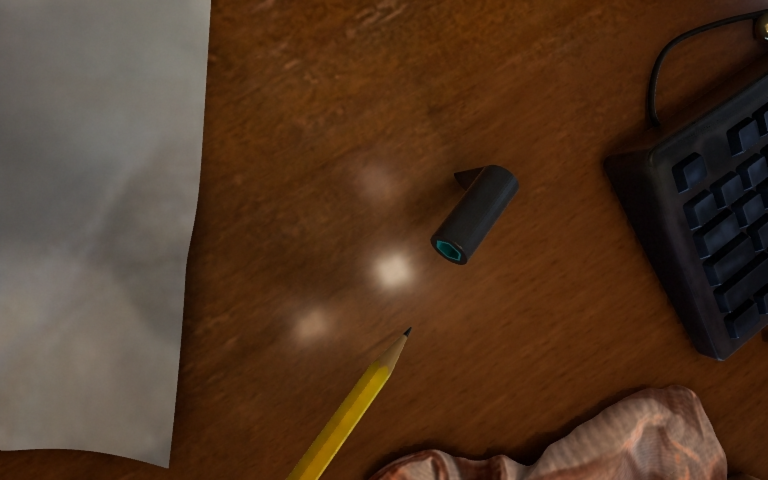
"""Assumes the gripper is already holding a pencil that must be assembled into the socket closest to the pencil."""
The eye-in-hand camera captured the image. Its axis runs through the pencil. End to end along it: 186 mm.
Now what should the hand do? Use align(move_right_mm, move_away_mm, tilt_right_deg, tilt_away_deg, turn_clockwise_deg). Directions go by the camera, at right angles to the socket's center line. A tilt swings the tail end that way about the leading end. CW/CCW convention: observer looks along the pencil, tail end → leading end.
align(-5.6, 3.4, 0, 10, 0)
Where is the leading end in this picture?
(411, 327)
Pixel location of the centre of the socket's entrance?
(448, 250)
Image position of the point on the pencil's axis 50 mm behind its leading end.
(321, 452)
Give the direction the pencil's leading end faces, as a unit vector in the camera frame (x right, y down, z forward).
[0.57, -0.65, 0.50]
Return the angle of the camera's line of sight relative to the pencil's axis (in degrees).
67°
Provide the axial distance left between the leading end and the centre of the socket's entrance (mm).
34.4 mm
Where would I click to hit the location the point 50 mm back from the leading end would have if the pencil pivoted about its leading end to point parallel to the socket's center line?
(321, 452)
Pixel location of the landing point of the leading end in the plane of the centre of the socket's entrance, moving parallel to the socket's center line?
(462, 256)
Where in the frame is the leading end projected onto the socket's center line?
(397, 319)
